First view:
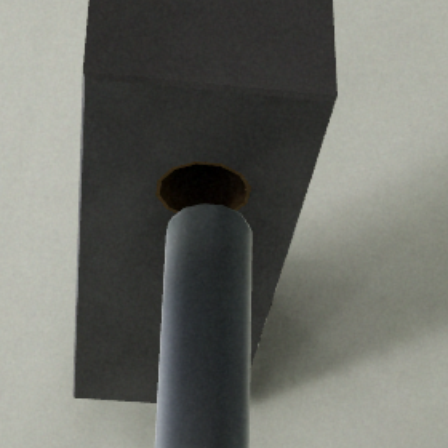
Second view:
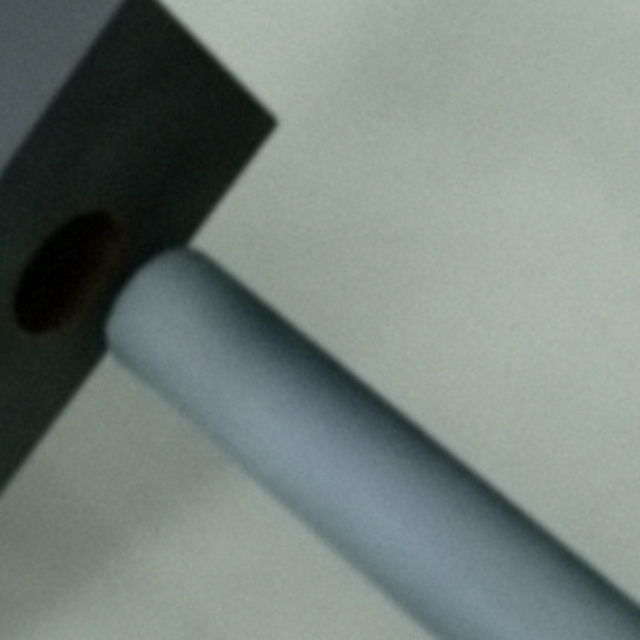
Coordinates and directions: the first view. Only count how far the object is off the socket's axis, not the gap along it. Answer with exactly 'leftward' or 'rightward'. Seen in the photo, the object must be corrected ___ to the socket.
leftward

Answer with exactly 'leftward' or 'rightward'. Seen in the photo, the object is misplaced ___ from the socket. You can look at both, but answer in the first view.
rightward

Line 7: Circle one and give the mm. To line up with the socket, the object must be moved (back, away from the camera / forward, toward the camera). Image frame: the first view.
Back, away from the camera, 2 mm

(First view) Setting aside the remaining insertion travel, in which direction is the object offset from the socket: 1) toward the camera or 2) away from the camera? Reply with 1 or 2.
1
